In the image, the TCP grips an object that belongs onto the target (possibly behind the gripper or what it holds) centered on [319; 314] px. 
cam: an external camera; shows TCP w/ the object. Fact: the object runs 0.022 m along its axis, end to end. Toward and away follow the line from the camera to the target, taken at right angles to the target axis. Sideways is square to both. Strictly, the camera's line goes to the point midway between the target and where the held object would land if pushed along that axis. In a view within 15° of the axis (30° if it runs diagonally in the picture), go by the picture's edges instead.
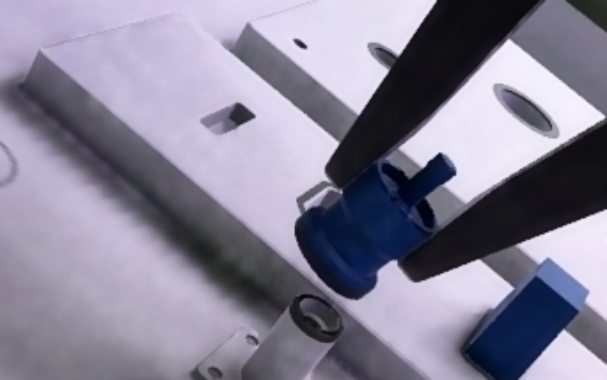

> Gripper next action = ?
Swing the object's tail end 13° to the left and 7° toward the viewer, pivoting on its leading end. Move the object 3.8 mm to the right and 7.2 mm toward the viewer. Then slide it straight on.
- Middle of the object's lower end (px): (327, 259)
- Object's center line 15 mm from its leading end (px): (409, 194)
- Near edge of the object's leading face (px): (316, 276)
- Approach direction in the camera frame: [-0.47, 0.63, 0.62]
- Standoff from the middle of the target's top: 3.7 mm
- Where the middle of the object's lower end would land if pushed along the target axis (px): (314, 277)
